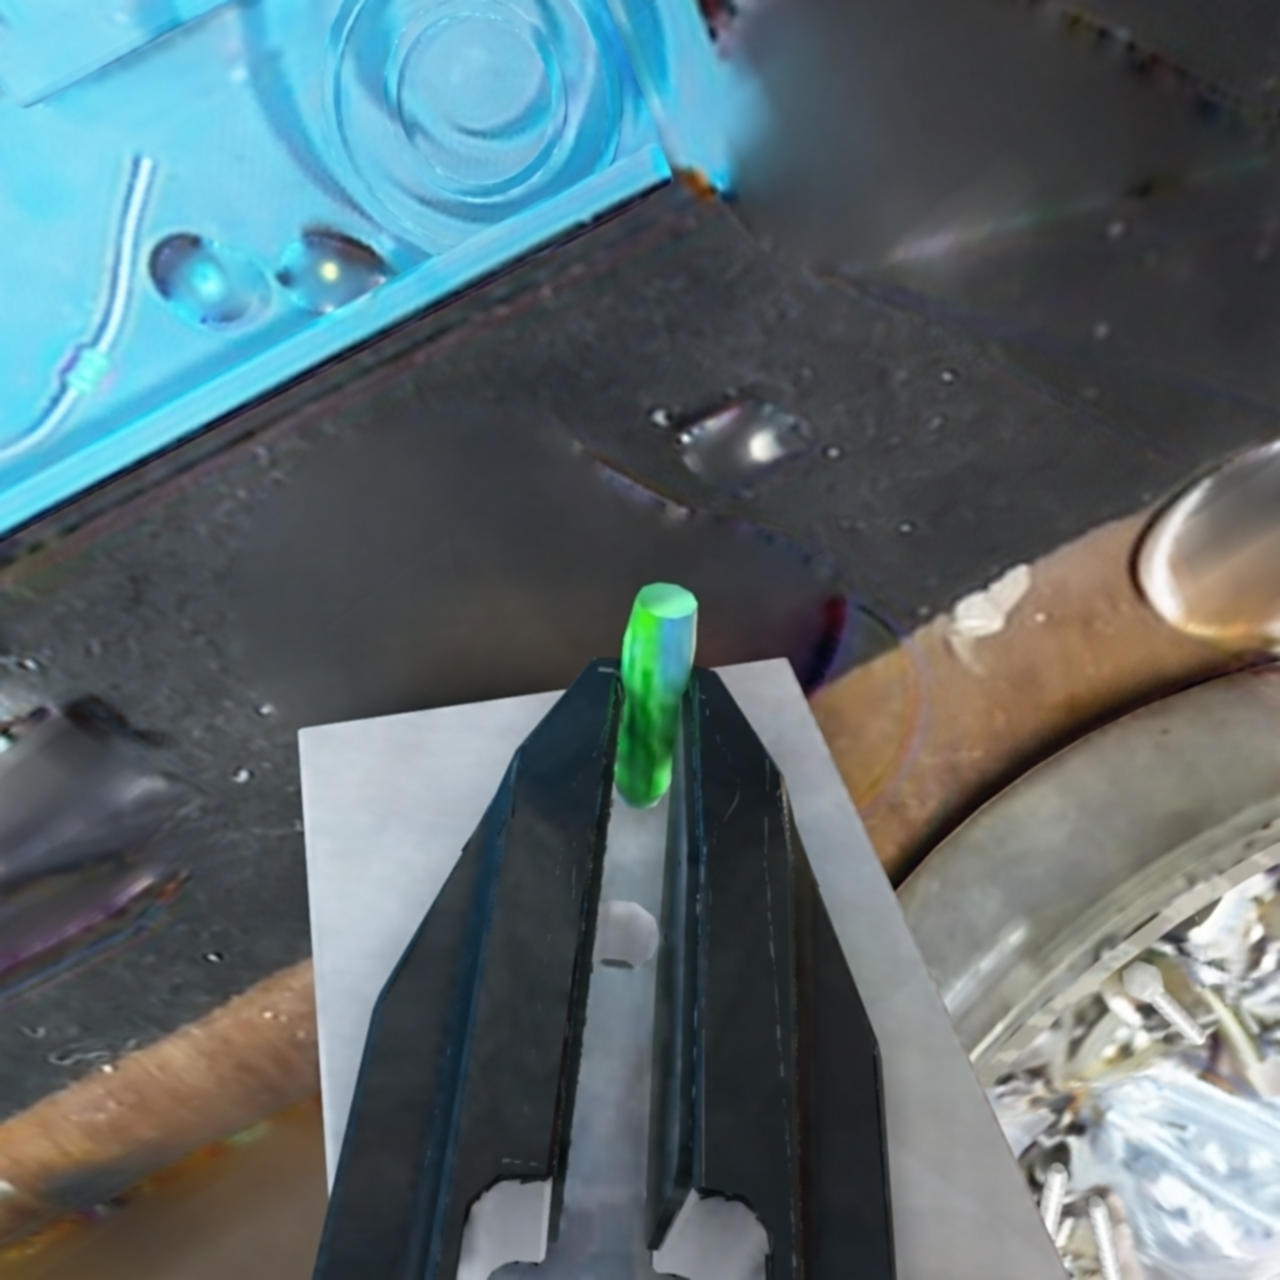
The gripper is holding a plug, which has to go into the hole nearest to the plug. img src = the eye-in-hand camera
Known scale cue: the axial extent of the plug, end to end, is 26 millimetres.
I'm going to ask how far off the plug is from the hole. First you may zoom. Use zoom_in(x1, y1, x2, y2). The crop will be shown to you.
zoom_in(340, 550, 810, 1020)
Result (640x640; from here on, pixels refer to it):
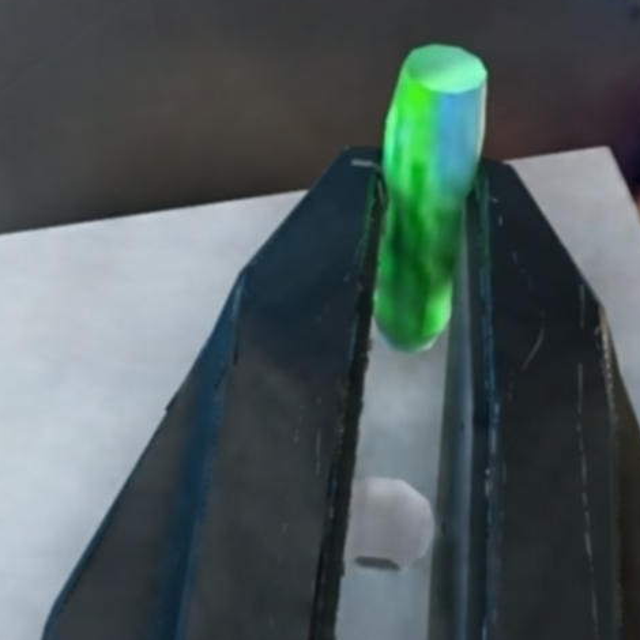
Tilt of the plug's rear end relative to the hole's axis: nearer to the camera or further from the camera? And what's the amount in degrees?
further, 10°
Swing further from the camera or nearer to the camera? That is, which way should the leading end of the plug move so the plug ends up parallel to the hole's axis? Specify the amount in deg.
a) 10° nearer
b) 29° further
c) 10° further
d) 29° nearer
c
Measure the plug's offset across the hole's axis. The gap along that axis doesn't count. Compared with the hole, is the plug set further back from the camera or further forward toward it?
Further back
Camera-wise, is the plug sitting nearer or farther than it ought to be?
farther
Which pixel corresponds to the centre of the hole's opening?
(382, 522)
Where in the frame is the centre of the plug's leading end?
(405, 331)
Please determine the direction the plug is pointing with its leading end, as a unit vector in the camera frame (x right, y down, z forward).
[-0.12, 0.79, 0.60]
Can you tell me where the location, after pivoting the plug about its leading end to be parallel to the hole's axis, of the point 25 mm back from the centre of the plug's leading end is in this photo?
(433, 123)
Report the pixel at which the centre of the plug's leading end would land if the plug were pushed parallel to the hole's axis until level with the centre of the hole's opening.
(386, 474)
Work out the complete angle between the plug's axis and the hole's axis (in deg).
10°
